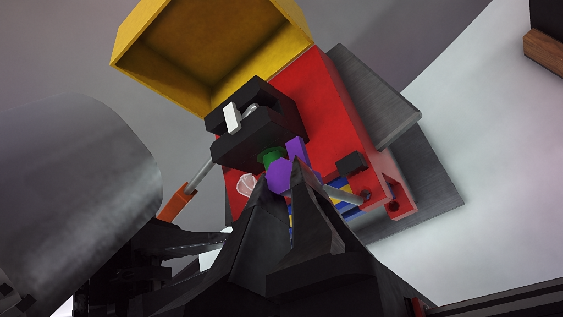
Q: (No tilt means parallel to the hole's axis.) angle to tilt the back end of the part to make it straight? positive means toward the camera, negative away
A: -2°
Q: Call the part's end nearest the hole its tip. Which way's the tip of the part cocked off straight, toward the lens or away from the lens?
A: Away
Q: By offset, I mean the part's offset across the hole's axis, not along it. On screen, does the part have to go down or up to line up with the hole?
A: Up
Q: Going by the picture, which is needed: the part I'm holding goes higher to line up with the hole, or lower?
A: higher
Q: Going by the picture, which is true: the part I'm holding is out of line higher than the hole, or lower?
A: lower
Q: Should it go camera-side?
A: No.
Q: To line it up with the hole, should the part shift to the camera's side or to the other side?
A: the other side
